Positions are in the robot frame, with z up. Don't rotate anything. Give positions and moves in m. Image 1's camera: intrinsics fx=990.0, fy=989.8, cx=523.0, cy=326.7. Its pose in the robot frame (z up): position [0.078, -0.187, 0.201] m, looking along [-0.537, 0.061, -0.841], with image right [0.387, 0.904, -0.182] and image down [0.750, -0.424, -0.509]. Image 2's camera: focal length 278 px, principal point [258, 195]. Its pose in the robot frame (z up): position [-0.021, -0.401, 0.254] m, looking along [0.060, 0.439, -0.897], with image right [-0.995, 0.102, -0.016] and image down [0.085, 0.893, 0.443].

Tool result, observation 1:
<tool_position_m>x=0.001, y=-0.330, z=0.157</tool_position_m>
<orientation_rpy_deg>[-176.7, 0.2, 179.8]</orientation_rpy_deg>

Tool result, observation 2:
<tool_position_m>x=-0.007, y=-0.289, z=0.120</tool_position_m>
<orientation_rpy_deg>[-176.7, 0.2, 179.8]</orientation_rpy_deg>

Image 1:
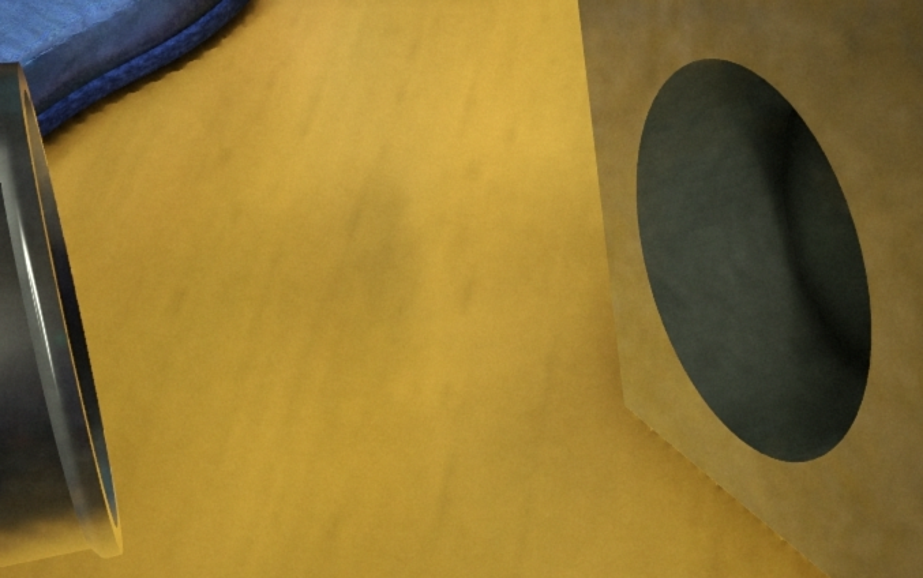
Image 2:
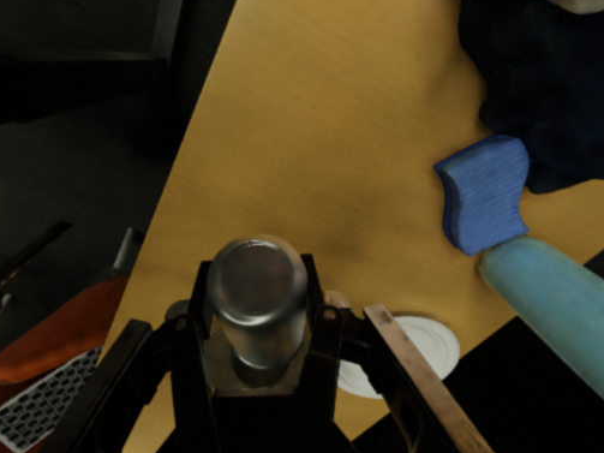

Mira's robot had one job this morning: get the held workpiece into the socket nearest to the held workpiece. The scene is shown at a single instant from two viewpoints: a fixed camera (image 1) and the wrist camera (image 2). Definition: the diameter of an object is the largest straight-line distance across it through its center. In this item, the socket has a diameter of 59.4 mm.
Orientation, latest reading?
[-176.7, 0.2, 179.8]

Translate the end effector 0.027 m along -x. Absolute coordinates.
x=-0.034, y=-0.289, z=0.120

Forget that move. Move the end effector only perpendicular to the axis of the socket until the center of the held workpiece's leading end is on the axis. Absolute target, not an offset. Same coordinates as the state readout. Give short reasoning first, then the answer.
Now at x=-0.007, y=-0.289, z=0.120
Move by x=0.013, y=-0.003, z=-0.010
x: -0.007 + 0.013 = 0.006
y: -0.289 - 0.003 = -0.292
z: 0.120 - 0.010 = 0.110
So: x=0.006, y=-0.292, z=0.110
